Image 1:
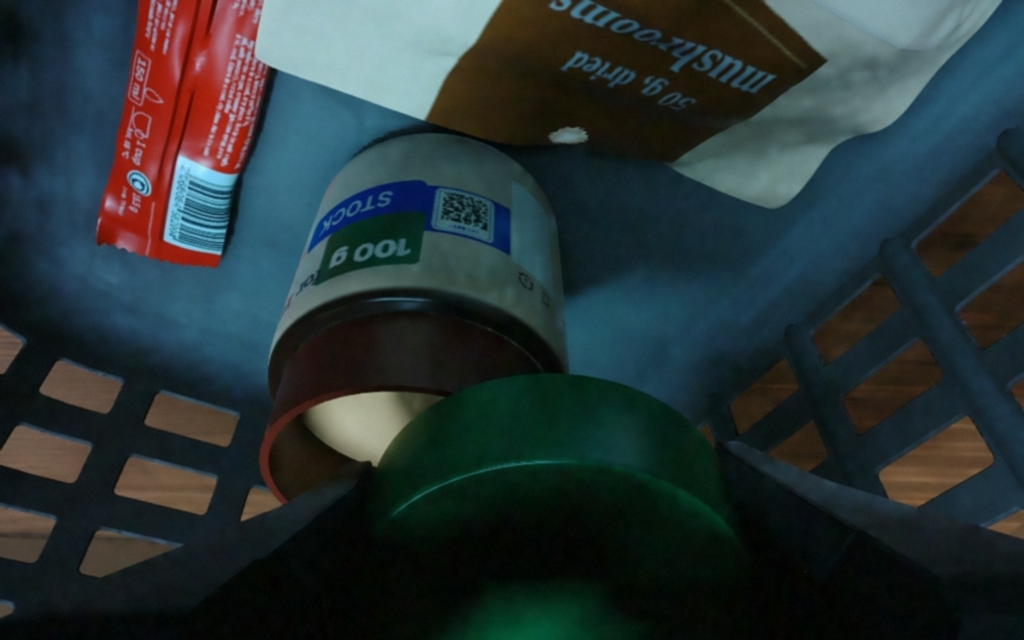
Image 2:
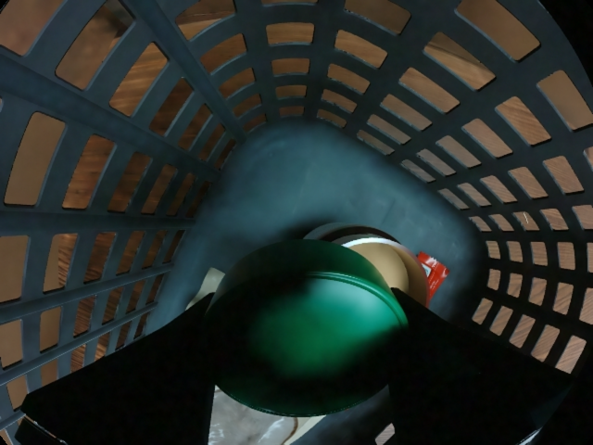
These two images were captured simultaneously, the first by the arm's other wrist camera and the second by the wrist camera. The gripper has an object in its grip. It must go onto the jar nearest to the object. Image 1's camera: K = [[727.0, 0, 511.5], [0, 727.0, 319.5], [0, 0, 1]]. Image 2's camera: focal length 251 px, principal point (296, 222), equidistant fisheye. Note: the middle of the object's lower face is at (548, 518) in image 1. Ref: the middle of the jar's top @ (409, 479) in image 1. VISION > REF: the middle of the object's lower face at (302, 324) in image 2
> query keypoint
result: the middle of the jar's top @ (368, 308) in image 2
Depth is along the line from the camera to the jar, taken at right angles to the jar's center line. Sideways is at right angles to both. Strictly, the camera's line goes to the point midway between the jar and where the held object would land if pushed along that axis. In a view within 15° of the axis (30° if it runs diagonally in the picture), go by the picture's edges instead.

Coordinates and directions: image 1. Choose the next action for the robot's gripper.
Tilt the object's rear end 13° away from the camera, pivoting on its leading end. Shift the object 27.3 mm left and 4.9 mm away from the camera. Then guide it straight on.
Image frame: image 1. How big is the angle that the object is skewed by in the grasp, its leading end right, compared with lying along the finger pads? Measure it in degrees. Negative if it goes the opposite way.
0
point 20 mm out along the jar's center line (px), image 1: (397, 574)
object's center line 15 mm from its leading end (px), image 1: (550, 584)
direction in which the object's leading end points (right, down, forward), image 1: [0.02, -0.52, 0.86]
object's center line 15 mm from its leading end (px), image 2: (304, 353)
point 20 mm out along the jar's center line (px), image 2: (384, 328)
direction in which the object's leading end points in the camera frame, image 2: [-0.01, -0.27, 0.96]
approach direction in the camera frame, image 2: [-0.01, -0.04, 1.00]
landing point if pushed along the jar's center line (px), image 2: (302, 314)
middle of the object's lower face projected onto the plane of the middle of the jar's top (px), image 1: (546, 471)
